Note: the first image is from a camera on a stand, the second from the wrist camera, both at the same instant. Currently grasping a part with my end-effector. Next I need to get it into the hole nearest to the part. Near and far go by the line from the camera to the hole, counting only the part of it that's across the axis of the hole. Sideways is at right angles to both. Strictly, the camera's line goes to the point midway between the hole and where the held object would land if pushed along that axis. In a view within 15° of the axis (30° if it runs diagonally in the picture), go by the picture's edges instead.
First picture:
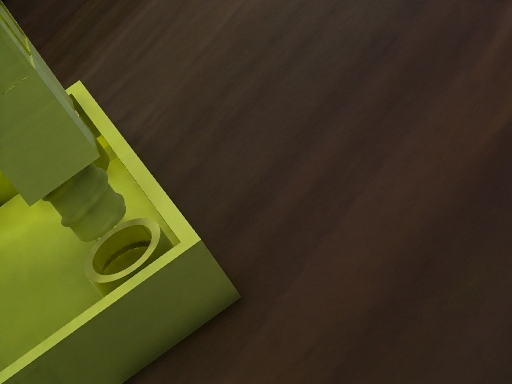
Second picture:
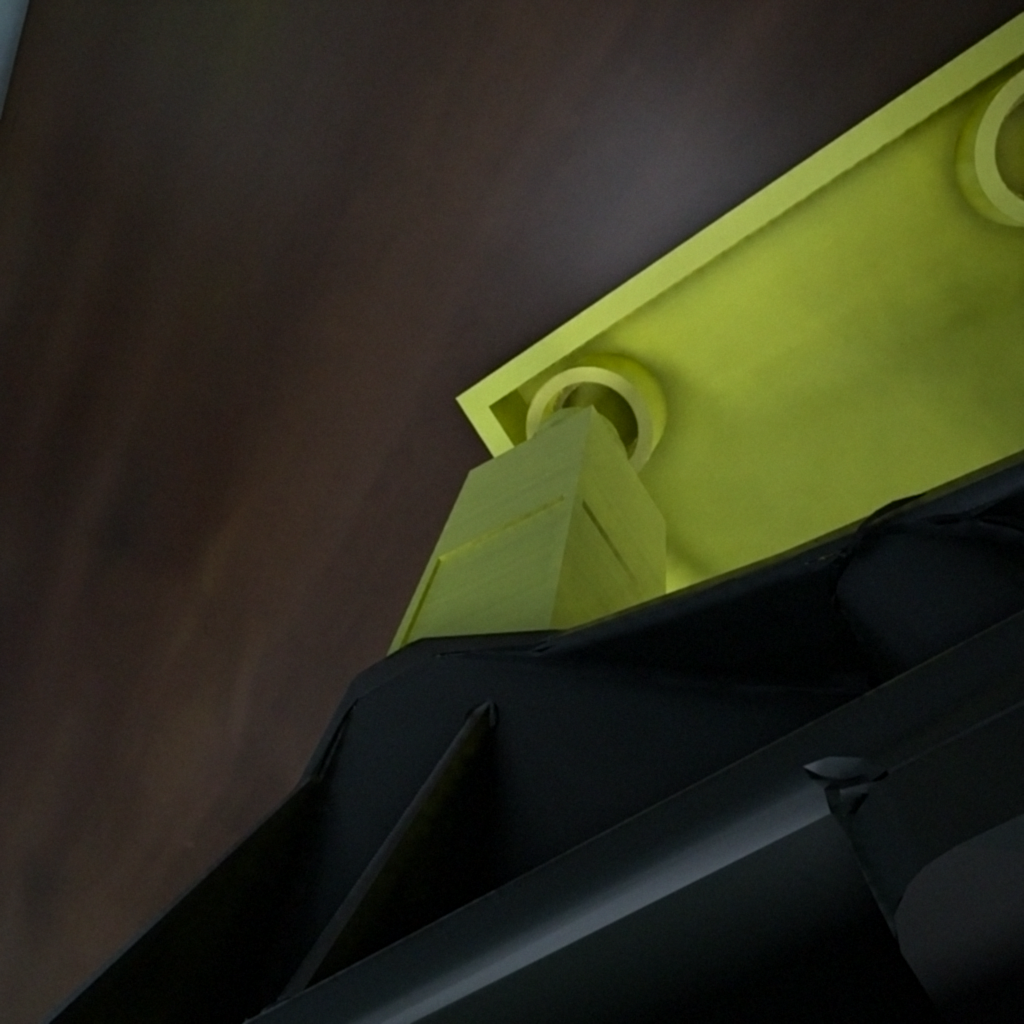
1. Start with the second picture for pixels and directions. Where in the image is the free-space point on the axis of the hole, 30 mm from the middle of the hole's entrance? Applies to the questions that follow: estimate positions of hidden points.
[558, 462]
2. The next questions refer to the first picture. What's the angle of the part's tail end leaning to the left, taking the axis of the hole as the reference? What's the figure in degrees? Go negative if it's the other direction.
+1
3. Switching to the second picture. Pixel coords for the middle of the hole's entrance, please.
[588, 431]
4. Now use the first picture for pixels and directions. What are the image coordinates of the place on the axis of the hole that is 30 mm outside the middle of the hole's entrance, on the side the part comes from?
[78, 191]
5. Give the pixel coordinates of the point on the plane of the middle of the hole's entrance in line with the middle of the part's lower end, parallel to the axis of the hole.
[122, 248]
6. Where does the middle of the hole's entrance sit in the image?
[121, 249]
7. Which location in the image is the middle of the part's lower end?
[104, 224]
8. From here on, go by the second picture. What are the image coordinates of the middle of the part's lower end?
[577, 446]
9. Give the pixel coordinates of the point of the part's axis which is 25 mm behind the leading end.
[566, 495]
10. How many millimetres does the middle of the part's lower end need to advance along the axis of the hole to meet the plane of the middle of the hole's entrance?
12.5 mm
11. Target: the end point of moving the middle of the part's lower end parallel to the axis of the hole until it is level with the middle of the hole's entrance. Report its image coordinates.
[588, 434]
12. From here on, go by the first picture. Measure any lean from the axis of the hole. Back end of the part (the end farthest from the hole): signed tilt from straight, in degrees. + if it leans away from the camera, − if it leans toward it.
13°
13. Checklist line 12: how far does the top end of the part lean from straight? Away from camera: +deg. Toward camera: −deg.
13°
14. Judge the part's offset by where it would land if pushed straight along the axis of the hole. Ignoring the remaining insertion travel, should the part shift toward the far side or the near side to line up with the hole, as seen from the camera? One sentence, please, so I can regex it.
It should shift toward the near side.
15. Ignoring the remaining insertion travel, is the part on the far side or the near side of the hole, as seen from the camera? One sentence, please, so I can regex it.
It is on the far side.
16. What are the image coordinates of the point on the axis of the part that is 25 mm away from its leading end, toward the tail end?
[62, 170]
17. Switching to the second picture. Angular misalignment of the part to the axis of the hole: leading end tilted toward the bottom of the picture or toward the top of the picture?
Up
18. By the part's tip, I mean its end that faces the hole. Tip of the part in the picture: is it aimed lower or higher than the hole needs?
higher
